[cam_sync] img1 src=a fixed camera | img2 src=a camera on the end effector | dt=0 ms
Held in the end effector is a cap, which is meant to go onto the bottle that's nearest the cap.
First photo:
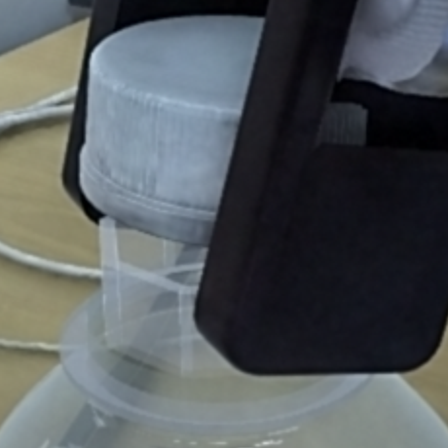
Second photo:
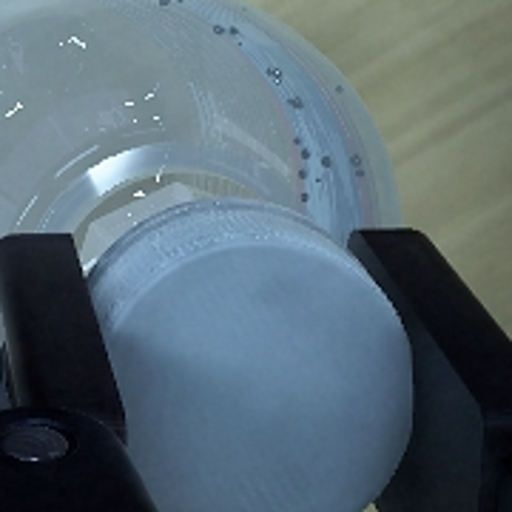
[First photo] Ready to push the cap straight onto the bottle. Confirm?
Not yet. Tilt the cap's back end 4° to the left, pivoting on its leading end. Shift the cap 1.6 mm to the left and 2.5 mm toward the viewer. Then push it straight on.
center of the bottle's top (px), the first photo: (219, 234)
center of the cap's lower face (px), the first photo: (237, 186)
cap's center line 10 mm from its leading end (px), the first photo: (244, 80)
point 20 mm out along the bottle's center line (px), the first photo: (217, 21)
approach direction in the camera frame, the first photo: [0.01, 0.86, 0.51]
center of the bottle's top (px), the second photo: (199, 321)
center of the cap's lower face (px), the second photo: (224, 357)
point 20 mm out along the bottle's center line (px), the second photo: (245, 366)
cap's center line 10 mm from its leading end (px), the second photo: (248, 390)
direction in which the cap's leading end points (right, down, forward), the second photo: [-0.01, -0.07, 1.00]
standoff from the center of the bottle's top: 3.7 mm
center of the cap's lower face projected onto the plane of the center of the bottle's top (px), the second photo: (216, 348)
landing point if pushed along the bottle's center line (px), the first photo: (237, 222)
